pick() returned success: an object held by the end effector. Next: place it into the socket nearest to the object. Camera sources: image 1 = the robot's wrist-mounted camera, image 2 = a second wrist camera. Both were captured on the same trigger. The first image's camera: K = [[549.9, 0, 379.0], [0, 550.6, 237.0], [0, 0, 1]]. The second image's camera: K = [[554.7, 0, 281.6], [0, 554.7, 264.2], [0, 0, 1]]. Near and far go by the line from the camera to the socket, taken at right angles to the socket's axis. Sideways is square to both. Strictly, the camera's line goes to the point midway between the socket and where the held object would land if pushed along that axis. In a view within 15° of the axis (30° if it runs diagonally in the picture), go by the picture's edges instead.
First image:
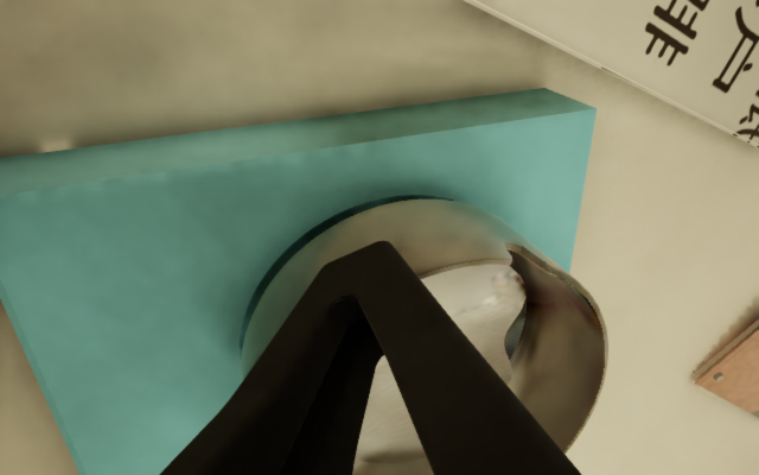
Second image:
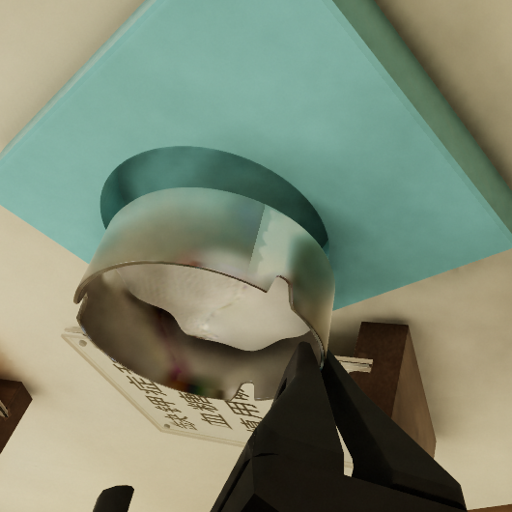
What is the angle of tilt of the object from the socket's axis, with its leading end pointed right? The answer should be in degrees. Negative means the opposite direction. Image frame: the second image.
-0.4

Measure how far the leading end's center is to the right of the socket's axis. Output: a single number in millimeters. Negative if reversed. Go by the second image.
5.8

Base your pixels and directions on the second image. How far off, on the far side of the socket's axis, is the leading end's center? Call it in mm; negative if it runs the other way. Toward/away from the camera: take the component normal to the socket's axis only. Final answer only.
2.0

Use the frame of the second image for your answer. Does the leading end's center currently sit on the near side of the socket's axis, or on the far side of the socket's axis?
far side
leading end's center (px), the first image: x=399, y=339
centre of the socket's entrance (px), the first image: x=390, y=331
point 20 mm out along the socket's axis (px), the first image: x=417, y=378
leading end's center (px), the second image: x=221, y=270
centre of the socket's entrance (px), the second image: x=213, y=239
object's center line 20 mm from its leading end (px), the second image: x=206, y=316
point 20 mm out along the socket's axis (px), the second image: x=199, y=282
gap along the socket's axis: 10.8 mm
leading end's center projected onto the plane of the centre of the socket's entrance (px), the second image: x=228, y=247
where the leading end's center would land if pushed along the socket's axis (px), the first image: x=385, y=315
